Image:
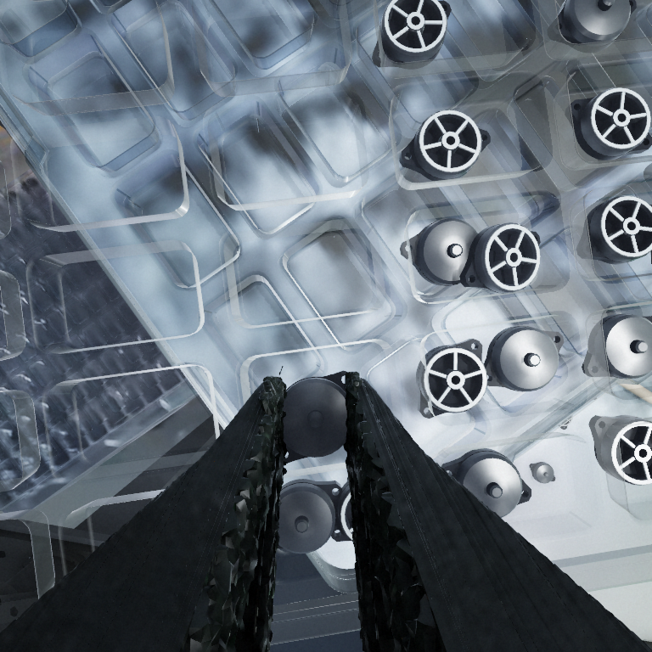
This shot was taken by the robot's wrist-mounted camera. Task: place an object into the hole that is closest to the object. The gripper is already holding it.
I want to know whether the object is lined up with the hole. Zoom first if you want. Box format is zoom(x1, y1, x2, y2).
zoom(110, 272, 490, 652)
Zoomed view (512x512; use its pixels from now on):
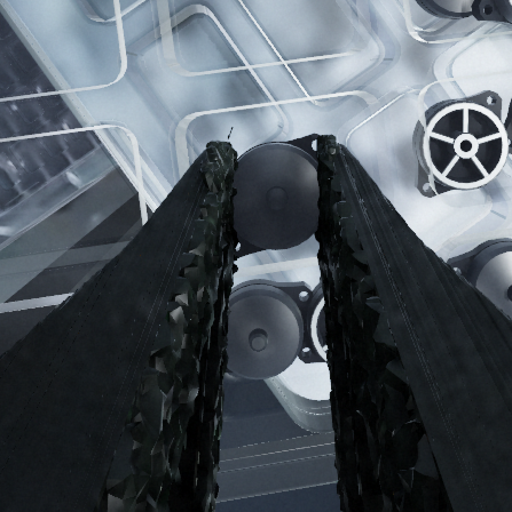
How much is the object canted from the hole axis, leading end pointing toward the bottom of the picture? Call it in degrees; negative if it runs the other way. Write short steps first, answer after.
Leading end at (276, 193)
10 mm back along its center line: (277, 200)
If it were straight, that would be at (277, 205)
The difference has a component of 4.9 px toward the top of the picture
At about 6.03 px/mm, that's 4.9 / 6.03 = 0.8 mm
Its tail end leans asin(0.8 / 10) = 5° that way, so its leading end points toward the bottom of the picture
Final answer: 5
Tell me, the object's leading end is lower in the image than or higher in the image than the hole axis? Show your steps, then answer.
Leading end at (276, 193), hole at (285, 167)
Gap along the axis ≈ 6.6 mm
Pushed straight in, it lands at (275, 186)
Its miss has a component of 19.4 px toward the bottom of the picture
Scale that way ≈ 5.12 px/mm
Offset = 19.4 / 5.12 = 3.8 mm
Final answer: lower
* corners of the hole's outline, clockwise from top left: (169, 114), (381, 86), (399, 219), (186, 250)
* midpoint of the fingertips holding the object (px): (276, 167)
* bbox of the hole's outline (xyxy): [169, 86, 399, 250]
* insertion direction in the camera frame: [-0.04, 0.02, 1.00]
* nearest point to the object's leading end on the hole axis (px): (286, 172)
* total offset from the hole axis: 4.2 mm
